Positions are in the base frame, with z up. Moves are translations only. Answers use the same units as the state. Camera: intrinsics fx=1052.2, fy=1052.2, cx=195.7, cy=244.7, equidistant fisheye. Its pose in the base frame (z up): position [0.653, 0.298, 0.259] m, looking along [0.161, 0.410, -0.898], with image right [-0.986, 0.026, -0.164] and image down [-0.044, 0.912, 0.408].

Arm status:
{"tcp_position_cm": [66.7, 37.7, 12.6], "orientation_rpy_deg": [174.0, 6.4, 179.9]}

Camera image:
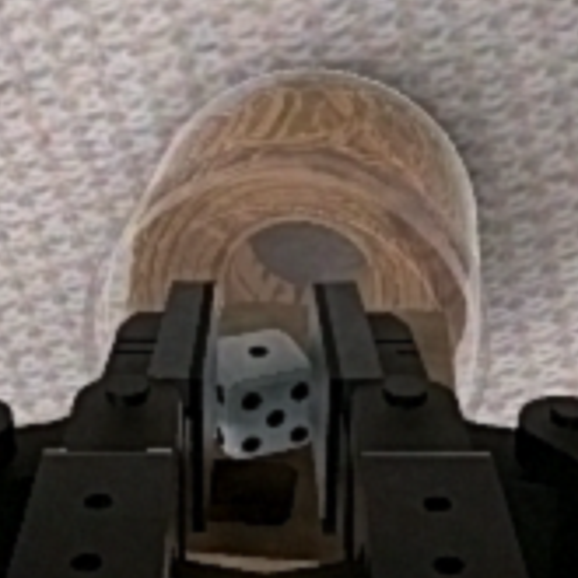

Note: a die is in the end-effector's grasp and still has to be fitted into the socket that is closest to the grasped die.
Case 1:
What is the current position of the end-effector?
[66.7, 37.7, 12.6]
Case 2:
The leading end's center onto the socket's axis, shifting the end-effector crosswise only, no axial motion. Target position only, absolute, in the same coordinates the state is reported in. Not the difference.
[66.8, 37.7, 13.6]
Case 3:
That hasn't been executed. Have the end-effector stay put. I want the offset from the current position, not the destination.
[0.0, 0.0, 0.0]
